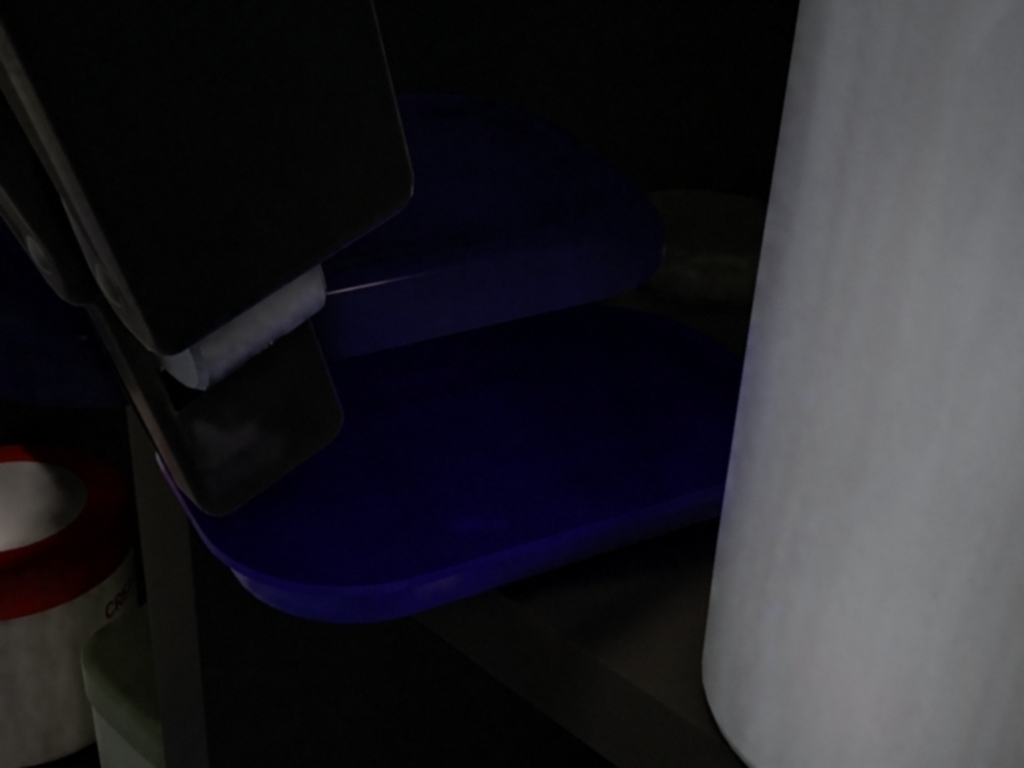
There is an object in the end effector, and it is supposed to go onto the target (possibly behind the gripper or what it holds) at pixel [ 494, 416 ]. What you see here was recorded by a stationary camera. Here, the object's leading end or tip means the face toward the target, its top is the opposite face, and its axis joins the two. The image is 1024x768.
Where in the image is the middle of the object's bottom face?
x=304, y=233
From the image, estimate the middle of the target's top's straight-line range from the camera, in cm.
21.0 cm
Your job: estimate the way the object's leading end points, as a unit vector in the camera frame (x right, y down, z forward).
[-0.08, 0.83, 0.56]
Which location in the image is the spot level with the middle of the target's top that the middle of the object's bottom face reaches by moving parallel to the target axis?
x=310, y=434
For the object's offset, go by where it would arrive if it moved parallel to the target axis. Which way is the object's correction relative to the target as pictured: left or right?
Right
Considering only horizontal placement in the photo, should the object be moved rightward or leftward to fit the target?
It should be moved rightward.
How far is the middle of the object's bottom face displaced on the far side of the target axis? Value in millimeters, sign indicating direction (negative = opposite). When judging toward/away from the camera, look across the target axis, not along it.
-6.7
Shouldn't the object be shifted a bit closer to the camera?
No
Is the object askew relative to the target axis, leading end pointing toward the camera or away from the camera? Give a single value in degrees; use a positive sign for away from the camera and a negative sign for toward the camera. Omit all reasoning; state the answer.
6
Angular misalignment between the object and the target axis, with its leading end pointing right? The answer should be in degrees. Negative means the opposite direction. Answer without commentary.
-1
